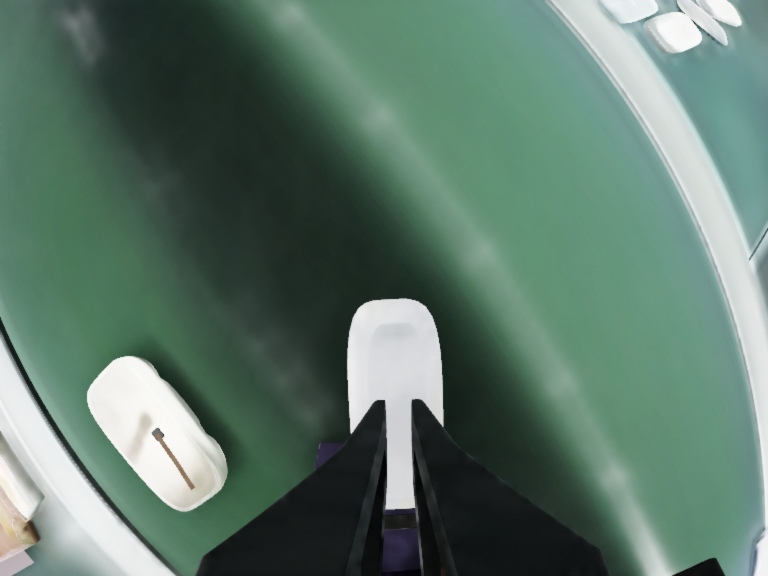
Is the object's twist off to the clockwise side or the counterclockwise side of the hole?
clockwise
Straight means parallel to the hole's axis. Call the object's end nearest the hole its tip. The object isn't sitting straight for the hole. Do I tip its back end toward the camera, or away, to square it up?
Toward
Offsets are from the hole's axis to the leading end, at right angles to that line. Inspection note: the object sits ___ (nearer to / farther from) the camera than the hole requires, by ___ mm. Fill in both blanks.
Farther from, 3.0 mm
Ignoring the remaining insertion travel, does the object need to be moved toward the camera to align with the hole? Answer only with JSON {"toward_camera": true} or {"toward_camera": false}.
{"toward_camera": true}
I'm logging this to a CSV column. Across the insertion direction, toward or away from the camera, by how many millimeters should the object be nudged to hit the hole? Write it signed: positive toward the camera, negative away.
3.0
